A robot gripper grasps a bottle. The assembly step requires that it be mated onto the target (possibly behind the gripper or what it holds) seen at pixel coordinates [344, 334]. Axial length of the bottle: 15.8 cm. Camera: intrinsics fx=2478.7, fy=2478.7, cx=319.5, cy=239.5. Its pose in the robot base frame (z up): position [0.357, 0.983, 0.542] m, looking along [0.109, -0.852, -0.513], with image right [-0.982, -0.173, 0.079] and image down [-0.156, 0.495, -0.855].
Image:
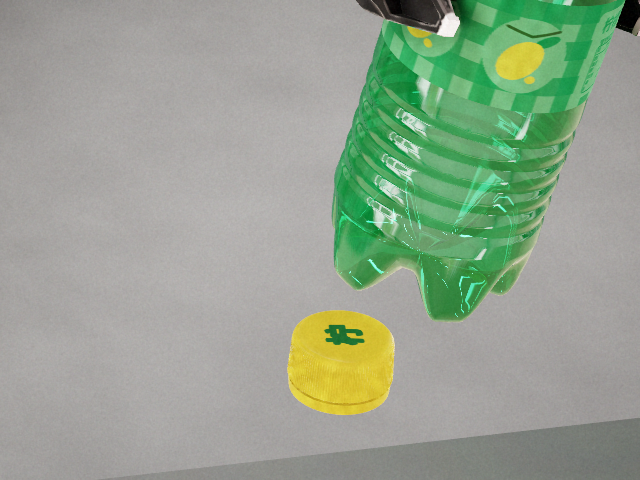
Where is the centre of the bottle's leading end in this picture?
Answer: x=414, y=270
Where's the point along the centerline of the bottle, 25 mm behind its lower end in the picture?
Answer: x=439, y=195
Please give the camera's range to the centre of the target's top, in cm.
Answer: 70.0 cm
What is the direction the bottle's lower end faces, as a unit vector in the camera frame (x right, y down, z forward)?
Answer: [-0.26, 0.83, 0.50]
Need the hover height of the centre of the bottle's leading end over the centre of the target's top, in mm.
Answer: 21.7
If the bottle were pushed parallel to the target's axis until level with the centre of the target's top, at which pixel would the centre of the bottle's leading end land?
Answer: x=407, y=335
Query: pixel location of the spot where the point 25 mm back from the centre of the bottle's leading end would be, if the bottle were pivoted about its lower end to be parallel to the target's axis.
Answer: x=423, y=192
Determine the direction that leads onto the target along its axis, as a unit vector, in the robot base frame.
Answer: [0.00, 0.00, -1.00]
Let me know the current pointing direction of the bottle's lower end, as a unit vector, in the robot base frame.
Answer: [0.18, 0.03, -0.98]
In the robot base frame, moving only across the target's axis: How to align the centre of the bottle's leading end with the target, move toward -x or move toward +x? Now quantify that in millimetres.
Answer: 17.3 mm +x
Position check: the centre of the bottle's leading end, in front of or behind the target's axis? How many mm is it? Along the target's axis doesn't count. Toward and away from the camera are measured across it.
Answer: 3.3 mm behind
